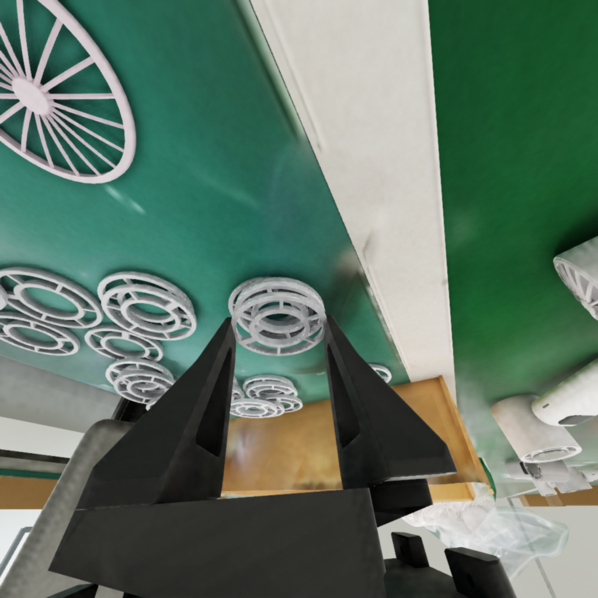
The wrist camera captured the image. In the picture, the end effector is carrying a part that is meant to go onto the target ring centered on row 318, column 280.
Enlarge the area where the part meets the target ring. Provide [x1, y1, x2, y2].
[160, 170, 350, 360]
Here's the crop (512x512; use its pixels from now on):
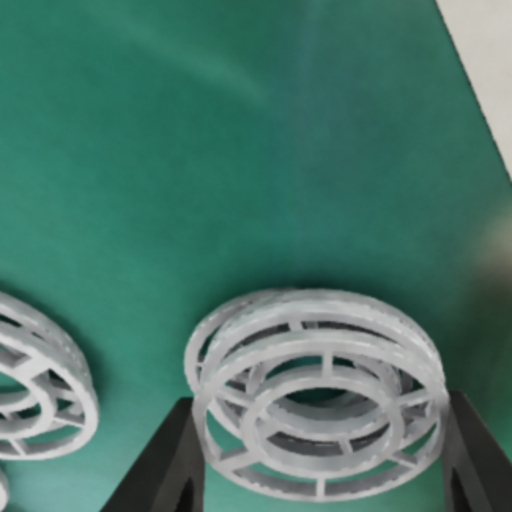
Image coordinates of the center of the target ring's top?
(323, 399)
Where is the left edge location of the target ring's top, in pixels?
(198, 391)
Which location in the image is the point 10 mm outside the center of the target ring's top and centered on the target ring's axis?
(321, 438)
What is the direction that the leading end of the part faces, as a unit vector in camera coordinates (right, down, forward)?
[-0.06, -0.71, 0.70]
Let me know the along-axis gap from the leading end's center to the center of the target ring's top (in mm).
6.0
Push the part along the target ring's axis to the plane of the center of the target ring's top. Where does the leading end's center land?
(325, 393)
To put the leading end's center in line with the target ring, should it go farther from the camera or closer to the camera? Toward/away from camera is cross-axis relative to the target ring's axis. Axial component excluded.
Farther
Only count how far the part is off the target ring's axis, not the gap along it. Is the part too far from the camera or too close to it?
Too close to the camera, by 2.3 mm.
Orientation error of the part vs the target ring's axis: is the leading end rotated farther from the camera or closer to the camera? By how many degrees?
3.0 degrees farther
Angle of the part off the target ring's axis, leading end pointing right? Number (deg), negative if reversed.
-3.1
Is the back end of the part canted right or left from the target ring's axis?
Right
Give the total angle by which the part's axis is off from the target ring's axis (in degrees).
4.3
